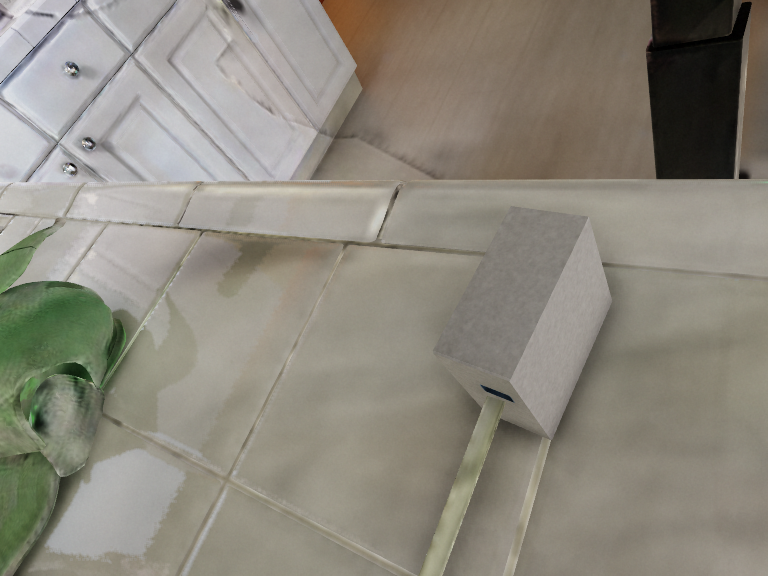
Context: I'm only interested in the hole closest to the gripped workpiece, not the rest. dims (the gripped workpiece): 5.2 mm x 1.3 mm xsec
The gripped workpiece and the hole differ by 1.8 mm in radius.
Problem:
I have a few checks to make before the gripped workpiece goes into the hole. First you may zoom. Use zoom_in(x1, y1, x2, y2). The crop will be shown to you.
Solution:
zoom_in(400, 370, 570, 540)
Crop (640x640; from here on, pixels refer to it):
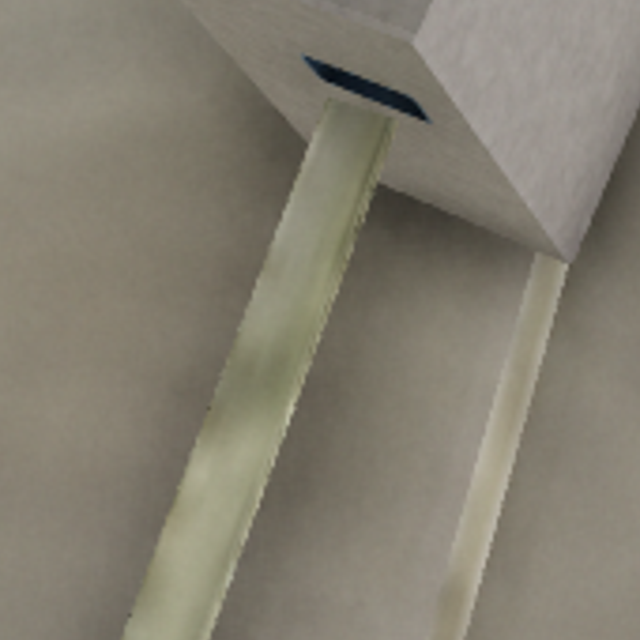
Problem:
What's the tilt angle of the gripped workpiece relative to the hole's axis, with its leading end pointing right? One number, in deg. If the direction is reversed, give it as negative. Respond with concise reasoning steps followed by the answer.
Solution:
Leading end at (363, 109)
20 mm back along its center line: (259, 385)
If it were straight, that would be at (235, 373)
The difference has a component of 27.0 px right
At about 15.56 px/mm, that's 27.0 / 15.56 = 1.7 mm
Its rear end leans asin(1.7 / 20) = 5° that way, so its leading end points left
Answer: -5
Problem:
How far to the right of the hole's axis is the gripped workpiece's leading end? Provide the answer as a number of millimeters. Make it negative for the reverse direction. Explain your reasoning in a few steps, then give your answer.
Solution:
Leading end at (363, 109), hole at (365, 88)
Gap along the axis ≈ 1.4 mm
Pushed straight in, it lands at (371, 91)
Its miss has a component of 7.3 px right
Scale that way ≈ 14.78 px/mm
Offset = 7.3 / 14.78 = 0.5 mm
Answer: 0.5
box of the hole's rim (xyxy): [300, 53, 431, 123]
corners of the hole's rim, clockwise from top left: (300, 53), (411, 97), (431, 123), (322, 80)
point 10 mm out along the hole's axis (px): (303, 216)
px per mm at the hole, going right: 14.8
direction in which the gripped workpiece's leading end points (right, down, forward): [0.41, -0.86, 0.30]
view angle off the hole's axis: 77 degrees
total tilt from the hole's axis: 5 degrees
